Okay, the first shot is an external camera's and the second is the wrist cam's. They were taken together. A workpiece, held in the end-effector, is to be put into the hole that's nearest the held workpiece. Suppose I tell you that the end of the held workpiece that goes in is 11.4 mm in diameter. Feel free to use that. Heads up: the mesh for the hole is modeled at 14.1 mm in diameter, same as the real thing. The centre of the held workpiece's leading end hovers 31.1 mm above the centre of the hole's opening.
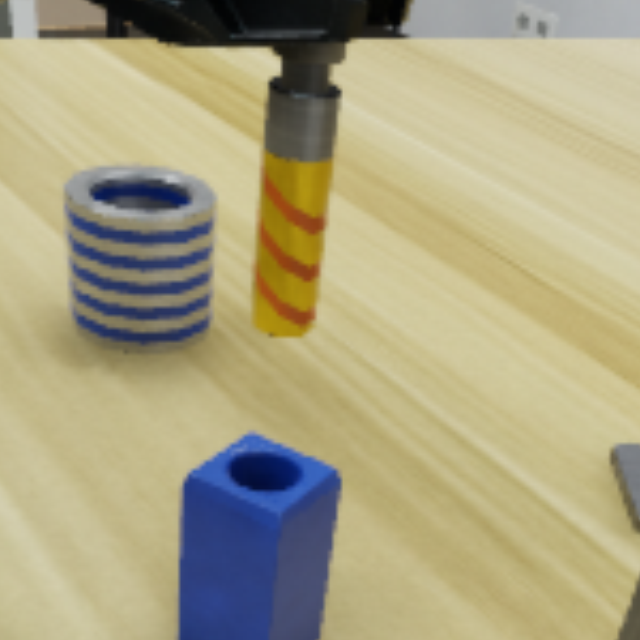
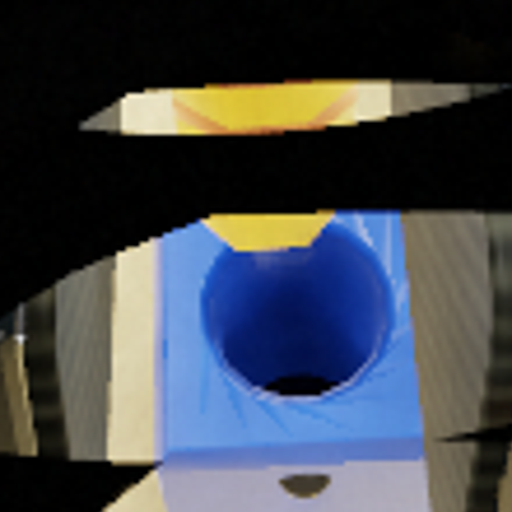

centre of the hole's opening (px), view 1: (264, 470)
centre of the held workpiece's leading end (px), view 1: (281, 323)
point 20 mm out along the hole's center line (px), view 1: (271, 381)
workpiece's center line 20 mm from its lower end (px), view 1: (292, 216)
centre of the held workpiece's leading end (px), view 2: (266, 171)
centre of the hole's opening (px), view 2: (297, 308)
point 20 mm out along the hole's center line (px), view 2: (295, 224)
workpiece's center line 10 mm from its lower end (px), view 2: (264, 114)
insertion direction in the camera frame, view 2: [-0.02, 0.51, 0.86]
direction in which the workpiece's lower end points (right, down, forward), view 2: [-0.03, 0.52, 0.85]
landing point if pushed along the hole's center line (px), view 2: (274, 309)
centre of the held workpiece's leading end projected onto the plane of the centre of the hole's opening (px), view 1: (269, 466)
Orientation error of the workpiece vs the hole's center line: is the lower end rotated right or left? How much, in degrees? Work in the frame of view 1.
0°
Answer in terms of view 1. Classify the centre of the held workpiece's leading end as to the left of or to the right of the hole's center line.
right
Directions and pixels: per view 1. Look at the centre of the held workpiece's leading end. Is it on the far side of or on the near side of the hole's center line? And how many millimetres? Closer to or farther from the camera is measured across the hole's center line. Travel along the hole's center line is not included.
1.7 mm to the far side
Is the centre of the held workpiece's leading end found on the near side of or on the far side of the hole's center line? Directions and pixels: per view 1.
far side
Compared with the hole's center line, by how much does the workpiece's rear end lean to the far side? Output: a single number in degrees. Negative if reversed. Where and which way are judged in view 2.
1
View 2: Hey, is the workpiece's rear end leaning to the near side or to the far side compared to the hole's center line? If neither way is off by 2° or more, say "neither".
neither
